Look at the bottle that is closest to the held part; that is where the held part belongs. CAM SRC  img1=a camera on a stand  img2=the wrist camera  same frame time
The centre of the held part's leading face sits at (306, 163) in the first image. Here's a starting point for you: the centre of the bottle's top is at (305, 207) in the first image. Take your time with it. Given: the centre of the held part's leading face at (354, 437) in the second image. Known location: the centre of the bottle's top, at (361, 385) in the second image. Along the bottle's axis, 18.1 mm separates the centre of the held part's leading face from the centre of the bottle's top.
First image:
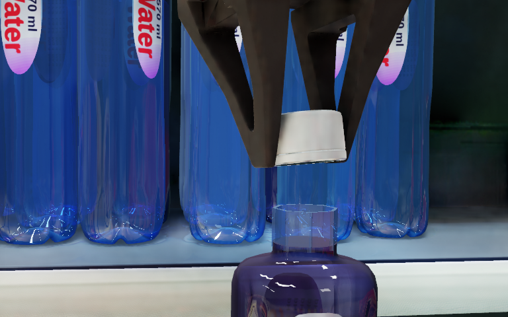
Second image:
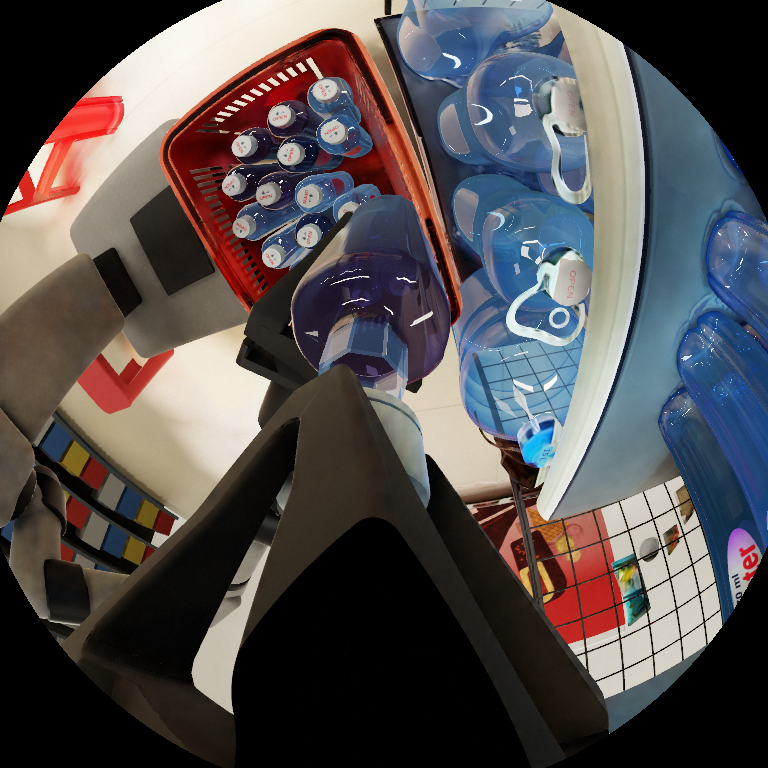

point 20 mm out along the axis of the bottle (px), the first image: (306, 158)
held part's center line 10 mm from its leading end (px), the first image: (304, 138)
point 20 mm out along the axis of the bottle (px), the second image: (352, 443)
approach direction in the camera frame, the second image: [0.05, -0.69, 0.73]
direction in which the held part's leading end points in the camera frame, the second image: [-0.03, -0.60, 0.80]
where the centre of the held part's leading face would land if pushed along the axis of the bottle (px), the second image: (362, 385)
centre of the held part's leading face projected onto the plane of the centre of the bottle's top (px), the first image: (305, 207)
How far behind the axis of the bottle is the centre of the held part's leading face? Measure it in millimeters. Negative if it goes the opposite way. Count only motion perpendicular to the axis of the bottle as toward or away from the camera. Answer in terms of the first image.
0
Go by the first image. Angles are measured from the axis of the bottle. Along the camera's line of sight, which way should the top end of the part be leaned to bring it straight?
Toward the camera
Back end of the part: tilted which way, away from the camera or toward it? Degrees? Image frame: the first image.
Away from the camera, 5°
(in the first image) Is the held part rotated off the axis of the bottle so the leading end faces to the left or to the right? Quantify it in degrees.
6° right
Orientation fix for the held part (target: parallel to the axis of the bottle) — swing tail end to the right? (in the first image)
yes
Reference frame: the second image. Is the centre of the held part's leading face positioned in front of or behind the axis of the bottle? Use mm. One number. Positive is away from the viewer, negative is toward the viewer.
0
